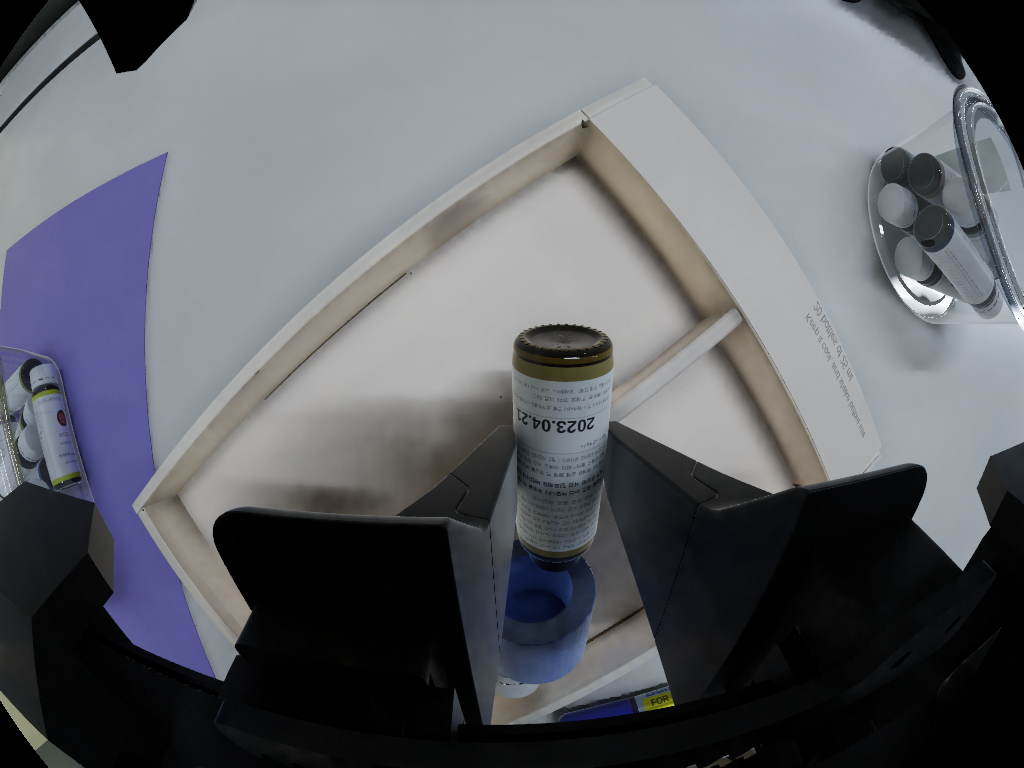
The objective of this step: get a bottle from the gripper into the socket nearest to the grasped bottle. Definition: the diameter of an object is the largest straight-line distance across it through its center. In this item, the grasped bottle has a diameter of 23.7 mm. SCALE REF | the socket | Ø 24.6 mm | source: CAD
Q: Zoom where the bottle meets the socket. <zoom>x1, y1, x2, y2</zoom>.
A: <zoom>340, 250, 760, 670</zoom>
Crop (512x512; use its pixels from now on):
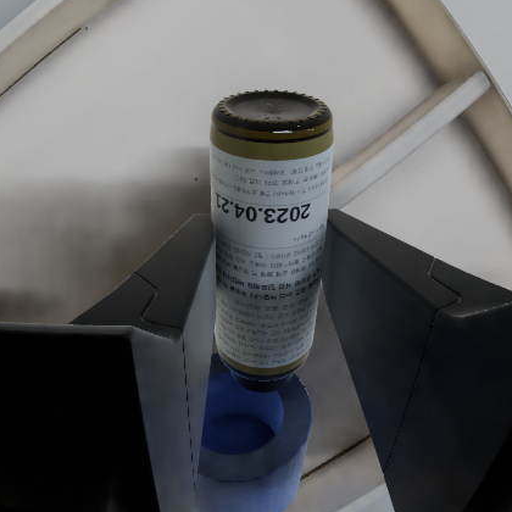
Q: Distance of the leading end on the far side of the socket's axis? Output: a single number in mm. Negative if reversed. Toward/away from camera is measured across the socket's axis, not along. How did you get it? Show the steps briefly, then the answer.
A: Leading end at (262, 369), socket at (233, 411)
Gap along the axis ≈ 3.3 mm
Pushed straight in, it lands at (262, 375)
Its miss has a component of 34.3 px away from the camera
Scale that way ≈ 3.26 px/mm
Offset = 34.3 / 3.26 = 10.5 mm
Answer: 10.5
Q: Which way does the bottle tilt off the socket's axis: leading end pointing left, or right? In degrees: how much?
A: 2 deg left
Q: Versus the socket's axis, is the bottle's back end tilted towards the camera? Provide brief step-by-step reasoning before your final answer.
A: Leading end at (262, 369)
50 mm back along its center line: (269, 198)
If it were straight, that would be at (262, 221)
The difference has a component of 24.6 px away from the camera
At about 3.19 px/mm, that's 24.6 / 3.19 = 7.7 mm
Its back end leans asin(7.7 / 50) = 9° that way, so its leading end points towards the camera
Answer: No
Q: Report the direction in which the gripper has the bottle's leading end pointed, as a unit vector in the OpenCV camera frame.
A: [0.03, 0.91, 0.41]
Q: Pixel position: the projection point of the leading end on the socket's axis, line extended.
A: (233, 404)
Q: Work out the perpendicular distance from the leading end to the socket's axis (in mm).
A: 12.9
